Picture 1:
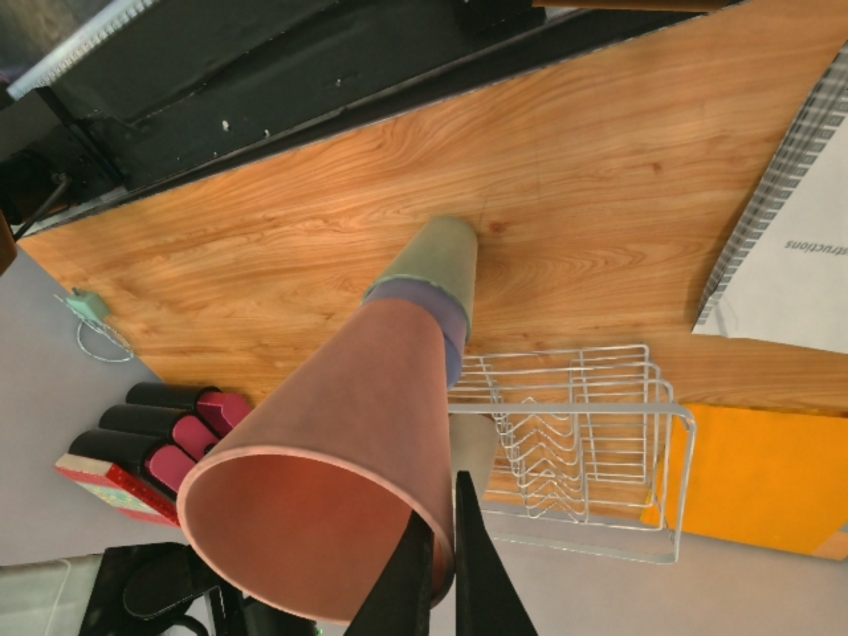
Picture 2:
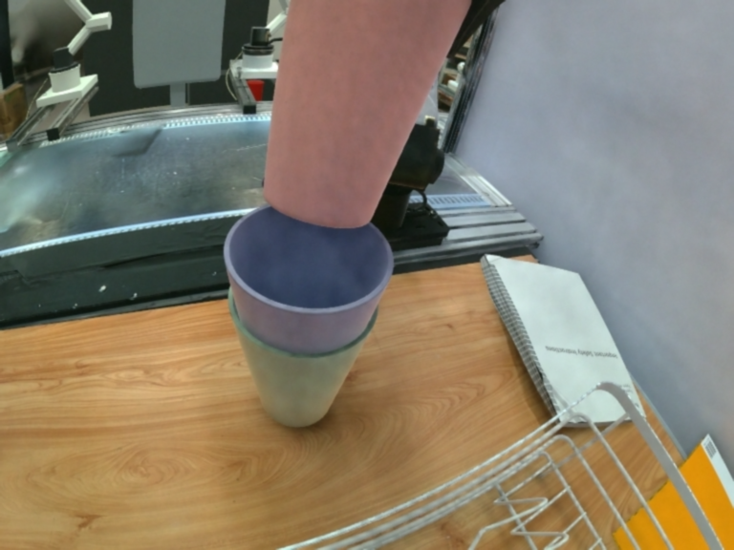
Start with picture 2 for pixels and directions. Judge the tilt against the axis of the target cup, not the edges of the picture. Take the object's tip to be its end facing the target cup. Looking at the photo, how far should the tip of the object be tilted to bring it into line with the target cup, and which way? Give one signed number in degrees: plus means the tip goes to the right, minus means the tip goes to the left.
6.8°
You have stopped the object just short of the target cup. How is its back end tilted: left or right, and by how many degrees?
Right, 6.8°
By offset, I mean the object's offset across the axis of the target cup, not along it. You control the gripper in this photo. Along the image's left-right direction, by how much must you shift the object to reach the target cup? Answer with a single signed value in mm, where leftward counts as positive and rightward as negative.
+1.2 mm
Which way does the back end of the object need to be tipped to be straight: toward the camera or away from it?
The back end needs to be tipped toward the camera.
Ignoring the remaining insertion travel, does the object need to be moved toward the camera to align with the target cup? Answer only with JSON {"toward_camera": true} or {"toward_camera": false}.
{"toward_camera": true}
